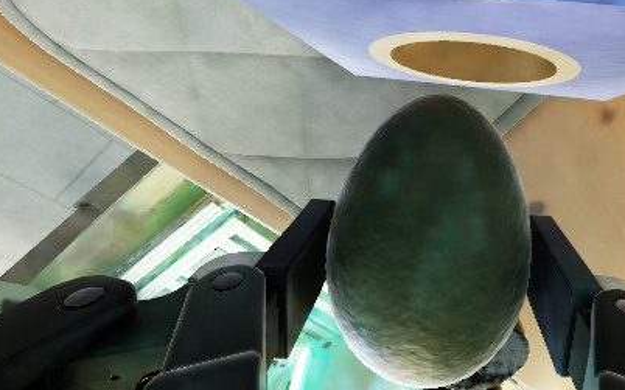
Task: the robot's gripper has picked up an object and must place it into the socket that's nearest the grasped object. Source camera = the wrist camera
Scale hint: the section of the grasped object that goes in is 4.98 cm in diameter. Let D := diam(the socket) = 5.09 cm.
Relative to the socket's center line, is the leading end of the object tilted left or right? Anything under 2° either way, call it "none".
none
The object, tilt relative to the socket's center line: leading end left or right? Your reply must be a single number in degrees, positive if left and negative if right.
+1
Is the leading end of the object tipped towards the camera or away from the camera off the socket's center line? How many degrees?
1° towards
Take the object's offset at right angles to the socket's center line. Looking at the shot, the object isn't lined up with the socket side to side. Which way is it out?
Left
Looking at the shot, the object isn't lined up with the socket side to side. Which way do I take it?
Right
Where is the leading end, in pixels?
(444, 93)
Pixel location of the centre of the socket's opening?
(471, 66)
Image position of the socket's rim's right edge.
(553, 75)
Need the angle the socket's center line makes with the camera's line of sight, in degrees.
77
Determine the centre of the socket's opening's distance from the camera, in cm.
11.3 cm
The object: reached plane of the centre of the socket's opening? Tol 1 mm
No
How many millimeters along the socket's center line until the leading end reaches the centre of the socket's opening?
10 mm
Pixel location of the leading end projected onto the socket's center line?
(468, 97)
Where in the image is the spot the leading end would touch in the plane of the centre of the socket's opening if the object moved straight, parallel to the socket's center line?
(448, 62)
